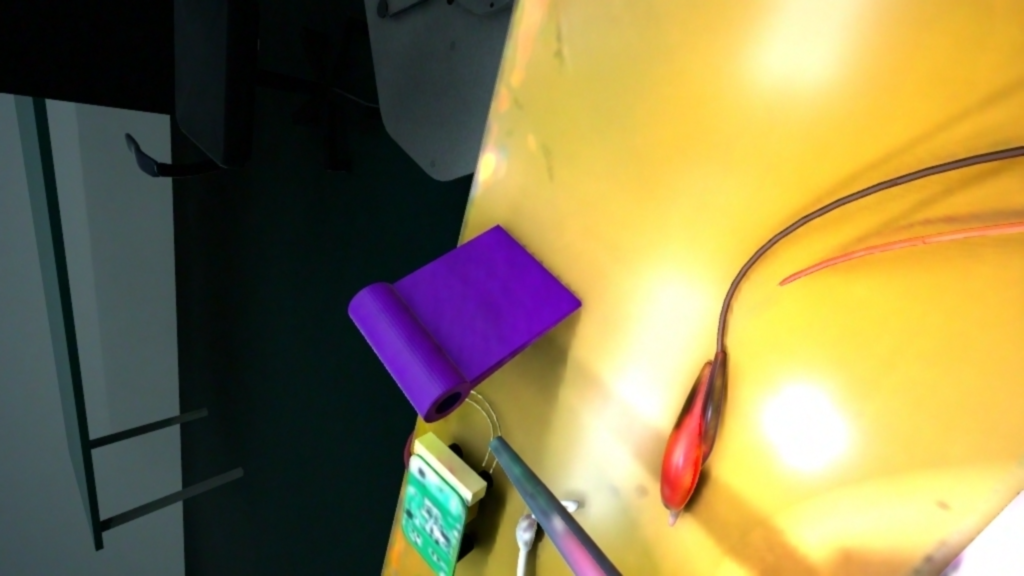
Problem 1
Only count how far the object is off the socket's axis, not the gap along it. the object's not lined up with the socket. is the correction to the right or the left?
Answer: to the left
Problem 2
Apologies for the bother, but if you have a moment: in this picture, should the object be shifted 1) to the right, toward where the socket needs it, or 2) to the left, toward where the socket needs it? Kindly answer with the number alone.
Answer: 2
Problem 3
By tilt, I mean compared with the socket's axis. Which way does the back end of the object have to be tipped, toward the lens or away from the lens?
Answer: Away from the lens
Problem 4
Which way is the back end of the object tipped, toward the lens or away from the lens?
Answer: Toward the lens
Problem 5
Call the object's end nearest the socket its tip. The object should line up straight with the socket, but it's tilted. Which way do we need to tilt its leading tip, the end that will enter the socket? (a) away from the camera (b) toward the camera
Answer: b
